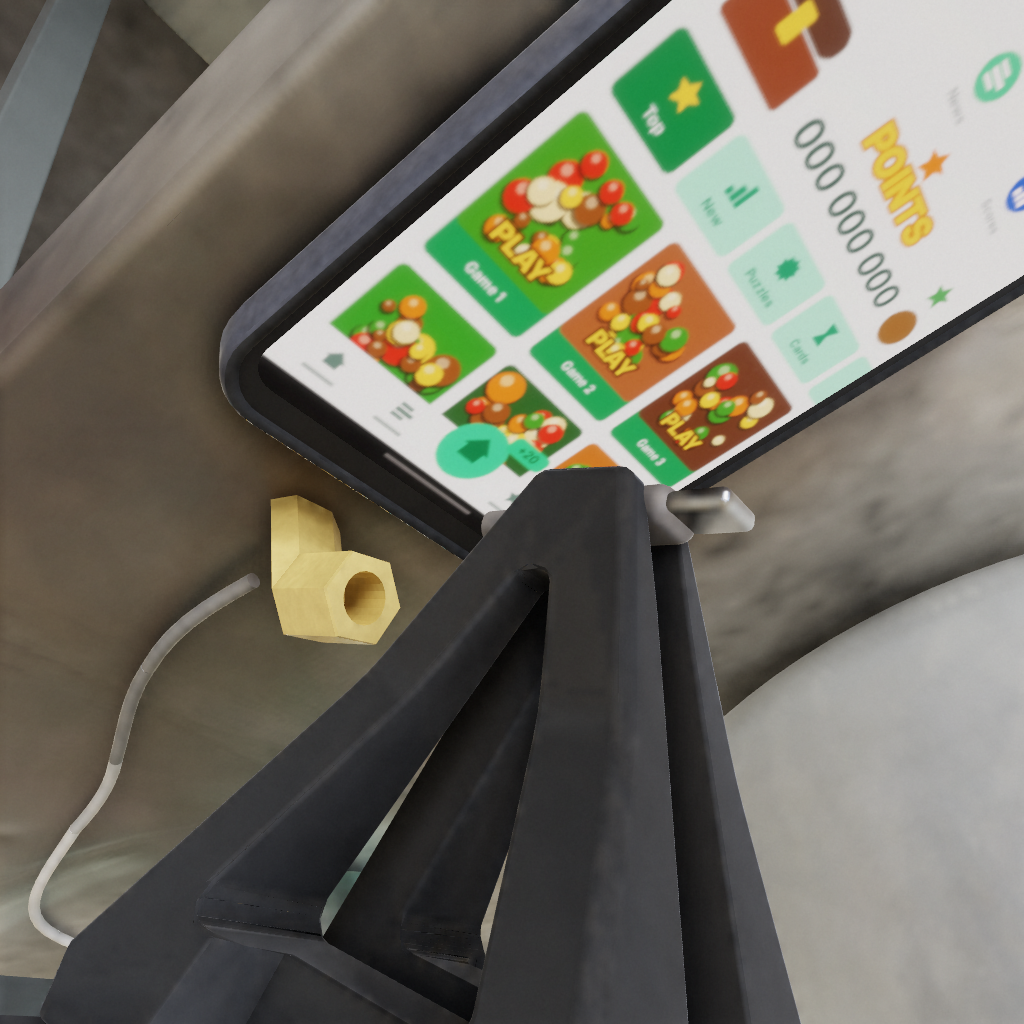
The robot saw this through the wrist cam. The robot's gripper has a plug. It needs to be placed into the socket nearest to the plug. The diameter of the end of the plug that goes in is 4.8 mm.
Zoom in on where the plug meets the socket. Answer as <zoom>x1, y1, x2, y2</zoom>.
<zoom>330, 390, 620, 680</zoom>
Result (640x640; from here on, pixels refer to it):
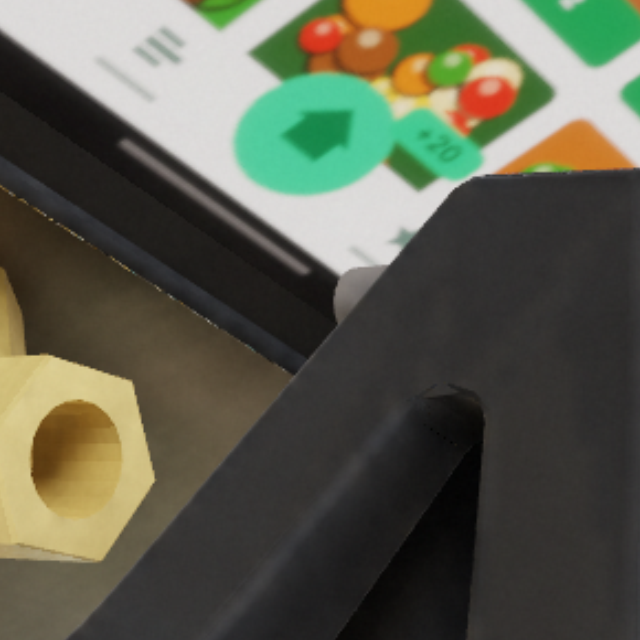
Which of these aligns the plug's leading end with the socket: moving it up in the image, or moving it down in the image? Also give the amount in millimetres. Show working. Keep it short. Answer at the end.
Leading end at [358, 304], socket at [77, 459]
Gap along the axis ≈ 25.9 mm
Pushed straight in, it lands at [88, 324]
Its miss has a component of 134.1 px up in the image
Scale that way ≈ 13.97 px/mm
Offset = 134.1 / 13.97 = 9.6 mm
Answer: 9.6 mm down
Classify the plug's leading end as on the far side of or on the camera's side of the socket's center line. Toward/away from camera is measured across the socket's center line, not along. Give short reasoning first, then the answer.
Leading end at [358, 304], socket at [77, 459]
Gap along the axis ≈ 25.9 mm
Pushed straight in, it lands at [88, 324]
Its miss has a component of 15.4 px away from the camera
Scale that way ≈ 10.77 px/mm
Offset = 15.4 / 10.77 = 1.4 mm
Answer: far side
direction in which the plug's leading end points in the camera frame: [-0.77, 0.07, 0.63]
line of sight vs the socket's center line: 40 degrees
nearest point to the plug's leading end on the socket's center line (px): [349, 458]
